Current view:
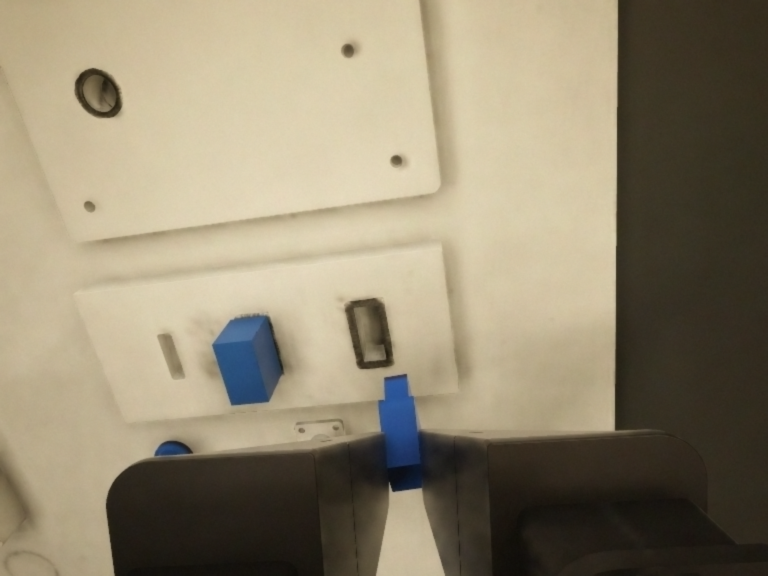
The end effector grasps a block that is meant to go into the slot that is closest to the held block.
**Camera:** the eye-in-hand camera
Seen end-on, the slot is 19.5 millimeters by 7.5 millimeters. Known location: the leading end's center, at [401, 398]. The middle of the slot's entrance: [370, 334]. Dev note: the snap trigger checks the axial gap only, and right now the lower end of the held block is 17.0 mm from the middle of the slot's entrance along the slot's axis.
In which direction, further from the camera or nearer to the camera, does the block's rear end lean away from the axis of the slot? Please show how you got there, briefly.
If it were straight, the block would be seen about 35° from end-on
It's seen about 46° from end-on
Its rear end leans 46 - 35 = 11° further from the camera, so its leading end points nearer to the camera
=> Further
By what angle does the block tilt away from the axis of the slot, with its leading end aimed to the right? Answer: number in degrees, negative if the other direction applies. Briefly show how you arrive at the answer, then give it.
Leading end at [401, 398]
20 mm back along its center line: [405, 456]
If it were straight, that would be at [397, 444]
The difference has a component of 9.0 px to the right
At about 3.94 px/mm, that's 9.0 / 3.94 = 2.3 mm
Its rear end leans asin(2.3 / 20) = 7° that way, so its leading end points to the left
=> -7
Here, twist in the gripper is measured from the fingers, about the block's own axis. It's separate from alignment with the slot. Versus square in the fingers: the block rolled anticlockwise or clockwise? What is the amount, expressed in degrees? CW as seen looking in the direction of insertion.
Anticlockwise, 8°
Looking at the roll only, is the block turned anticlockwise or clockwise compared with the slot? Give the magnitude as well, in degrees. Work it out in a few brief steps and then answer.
Across its leading end, its midline runs from [390, 400] to [412, 396]
Matched to the slot, that would run from [390, 399] to [412, 397]
So it's rolled about 2° anticlockwise
=> Anticlockwise, 2°
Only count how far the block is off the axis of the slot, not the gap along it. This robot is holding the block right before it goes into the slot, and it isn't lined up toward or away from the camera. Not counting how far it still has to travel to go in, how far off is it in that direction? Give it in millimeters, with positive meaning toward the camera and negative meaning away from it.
-9.8 mm
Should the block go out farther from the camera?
No
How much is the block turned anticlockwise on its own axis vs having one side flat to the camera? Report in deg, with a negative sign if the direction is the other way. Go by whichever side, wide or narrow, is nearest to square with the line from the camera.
8
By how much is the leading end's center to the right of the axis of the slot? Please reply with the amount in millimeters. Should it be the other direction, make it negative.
11.7
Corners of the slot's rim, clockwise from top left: [352, 307], [376, 305], [386, 360], [363, 363]
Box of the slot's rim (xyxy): [352, 305, 386, 363]
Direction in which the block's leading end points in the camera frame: [-0.02, -0.57, 0.82]
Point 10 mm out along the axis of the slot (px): [366, 351]
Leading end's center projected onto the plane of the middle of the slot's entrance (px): [403, 366]
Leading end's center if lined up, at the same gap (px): [364, 363]
